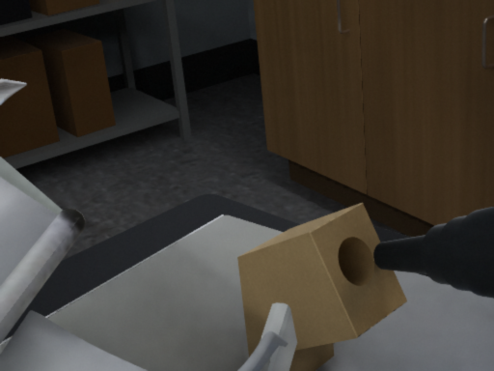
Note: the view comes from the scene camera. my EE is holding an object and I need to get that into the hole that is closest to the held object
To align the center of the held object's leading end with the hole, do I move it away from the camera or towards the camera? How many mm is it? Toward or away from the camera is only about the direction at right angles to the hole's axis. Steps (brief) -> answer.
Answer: Leading end at (384, 255), hole at (356, 261)
Gap along the axis ≈ 6.9 mm
Pushed straight in, it lands at (370, 259)
Its miss has a component of 14.0 px away from the camera
Scale that way ≈ 1.87 px/mm
Offset = 14.0 / 1.87 = 7.5 mm
Answer: towards, 7.5 mm

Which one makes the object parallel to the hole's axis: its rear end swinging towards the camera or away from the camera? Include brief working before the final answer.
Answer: Leading end at (384, 255)
30 mm back along its center line: (443, 254)
If it were straight, that would be at (448, 237)
The difference has a component of 8.1 px towards the camera
At about 1.85 px/mm, that's 8.1 / 1.85 = 4.4 mm
Its rear end leans asin(4.4 / 30) = 8° that way, so its leading end points away from the camera
Answer: away

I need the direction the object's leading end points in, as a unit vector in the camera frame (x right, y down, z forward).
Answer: [-0.53, 0.09, 0.84]

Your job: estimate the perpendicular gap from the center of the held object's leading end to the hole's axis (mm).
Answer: 7.5 mm
